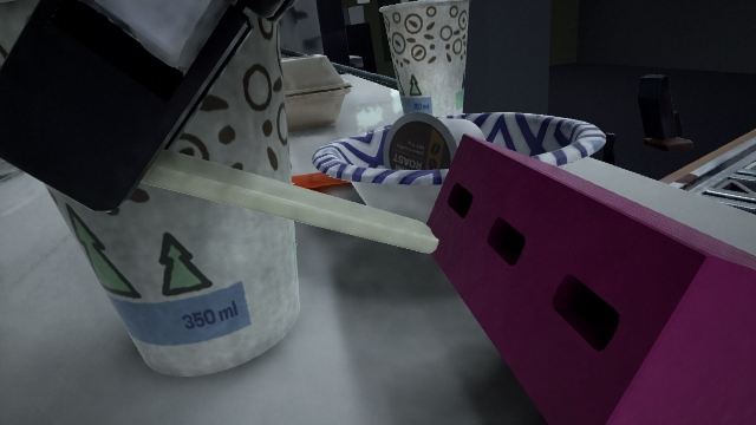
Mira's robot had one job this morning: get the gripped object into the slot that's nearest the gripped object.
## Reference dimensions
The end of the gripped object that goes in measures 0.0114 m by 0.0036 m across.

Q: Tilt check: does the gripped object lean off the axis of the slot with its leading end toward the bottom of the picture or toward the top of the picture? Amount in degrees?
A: 0.6° up
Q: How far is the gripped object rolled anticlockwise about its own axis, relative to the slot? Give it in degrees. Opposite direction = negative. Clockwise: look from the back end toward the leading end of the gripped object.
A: -0.8
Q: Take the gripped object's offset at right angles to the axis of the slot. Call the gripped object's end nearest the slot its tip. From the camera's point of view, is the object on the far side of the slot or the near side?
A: The near side
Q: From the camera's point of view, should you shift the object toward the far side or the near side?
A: The far side
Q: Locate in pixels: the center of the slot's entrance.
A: (505, 240)
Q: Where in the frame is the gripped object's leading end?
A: (432, 239)
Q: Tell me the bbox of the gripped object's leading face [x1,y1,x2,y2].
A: [424, 225, 441, 254]
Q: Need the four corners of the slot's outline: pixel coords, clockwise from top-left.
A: (497, 214), (528, 239), (513, 269), (485, 241)
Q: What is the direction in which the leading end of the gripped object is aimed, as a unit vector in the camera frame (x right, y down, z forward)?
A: [0.93, 0.26, 0.28]
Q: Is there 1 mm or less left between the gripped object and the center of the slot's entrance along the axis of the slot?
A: no
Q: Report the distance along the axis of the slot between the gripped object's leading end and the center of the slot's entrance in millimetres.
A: 17.2 mm
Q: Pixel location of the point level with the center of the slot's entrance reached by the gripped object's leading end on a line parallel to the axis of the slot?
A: (501, 258)
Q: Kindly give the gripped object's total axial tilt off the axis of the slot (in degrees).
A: 0.6
